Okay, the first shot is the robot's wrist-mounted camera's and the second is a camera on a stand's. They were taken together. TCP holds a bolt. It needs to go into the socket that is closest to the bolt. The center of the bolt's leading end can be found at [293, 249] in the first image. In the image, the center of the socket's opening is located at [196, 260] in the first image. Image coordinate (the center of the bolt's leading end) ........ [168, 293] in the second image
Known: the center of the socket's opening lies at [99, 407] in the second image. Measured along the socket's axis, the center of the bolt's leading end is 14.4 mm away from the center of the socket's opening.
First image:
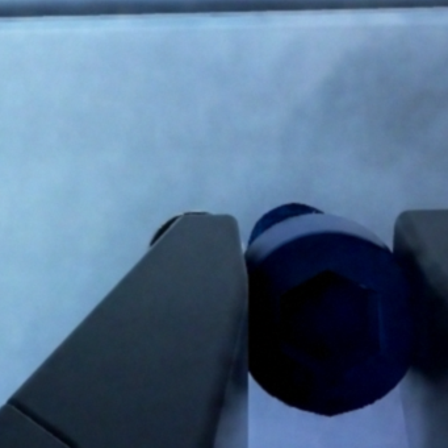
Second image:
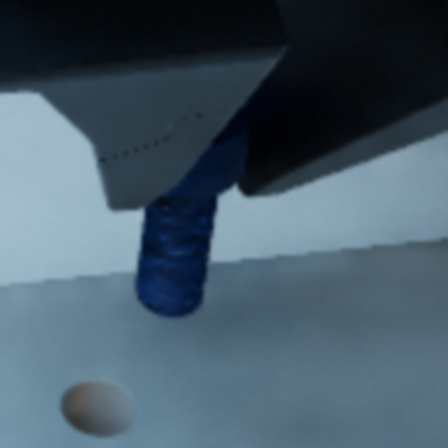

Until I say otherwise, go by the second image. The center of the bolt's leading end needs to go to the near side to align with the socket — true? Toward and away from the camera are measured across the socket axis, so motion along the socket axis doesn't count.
Yes

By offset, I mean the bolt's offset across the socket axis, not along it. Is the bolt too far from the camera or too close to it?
Too far from the camera, by 6 mm.

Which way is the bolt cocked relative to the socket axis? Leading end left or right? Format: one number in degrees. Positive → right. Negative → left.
1

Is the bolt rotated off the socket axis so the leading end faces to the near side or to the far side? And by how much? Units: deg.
Far side, 1 degree
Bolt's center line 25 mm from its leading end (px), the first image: [324, 315]
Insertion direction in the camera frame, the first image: [0.01, -0.05, 1.00]
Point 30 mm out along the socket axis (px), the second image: [125, 219]
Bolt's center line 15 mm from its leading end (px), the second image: [182, 197]
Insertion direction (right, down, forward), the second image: [0.01, 0.78, 0.63]
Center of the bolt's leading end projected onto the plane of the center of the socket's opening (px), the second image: [154, 380]
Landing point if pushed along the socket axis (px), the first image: [278, 222]

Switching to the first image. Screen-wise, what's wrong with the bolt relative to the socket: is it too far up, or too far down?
It's too far up on the screen.

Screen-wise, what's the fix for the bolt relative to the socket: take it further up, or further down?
Take it further down on the screen.
